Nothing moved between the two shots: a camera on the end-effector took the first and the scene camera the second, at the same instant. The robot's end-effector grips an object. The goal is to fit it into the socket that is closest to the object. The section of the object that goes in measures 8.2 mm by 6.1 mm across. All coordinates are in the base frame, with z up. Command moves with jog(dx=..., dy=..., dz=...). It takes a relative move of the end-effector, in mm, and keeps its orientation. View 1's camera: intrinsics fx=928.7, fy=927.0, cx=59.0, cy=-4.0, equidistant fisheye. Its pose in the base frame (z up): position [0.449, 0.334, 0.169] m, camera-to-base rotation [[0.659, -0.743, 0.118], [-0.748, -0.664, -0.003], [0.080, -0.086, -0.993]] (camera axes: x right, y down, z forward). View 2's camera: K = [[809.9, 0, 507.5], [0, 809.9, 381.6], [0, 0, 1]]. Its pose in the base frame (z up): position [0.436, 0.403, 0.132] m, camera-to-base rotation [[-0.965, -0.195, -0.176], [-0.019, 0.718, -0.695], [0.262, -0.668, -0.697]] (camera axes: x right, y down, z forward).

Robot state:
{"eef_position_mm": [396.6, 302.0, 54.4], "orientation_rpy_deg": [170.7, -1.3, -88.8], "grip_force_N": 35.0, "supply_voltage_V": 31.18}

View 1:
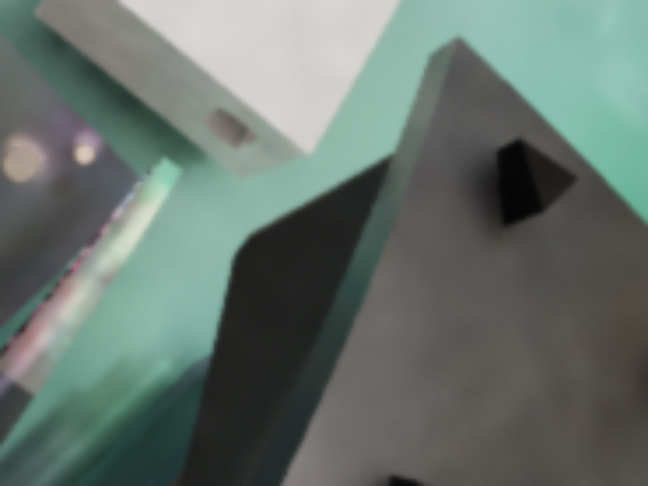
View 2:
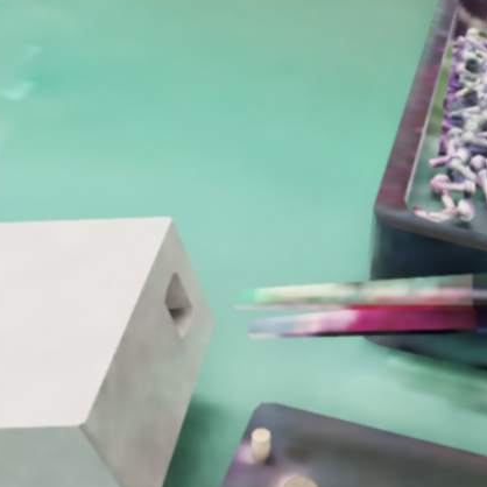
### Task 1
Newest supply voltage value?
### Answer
31.18 V
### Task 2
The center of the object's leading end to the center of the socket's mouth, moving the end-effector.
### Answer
jog(dx=11.3, dy=-4.6, dz=-5.2)
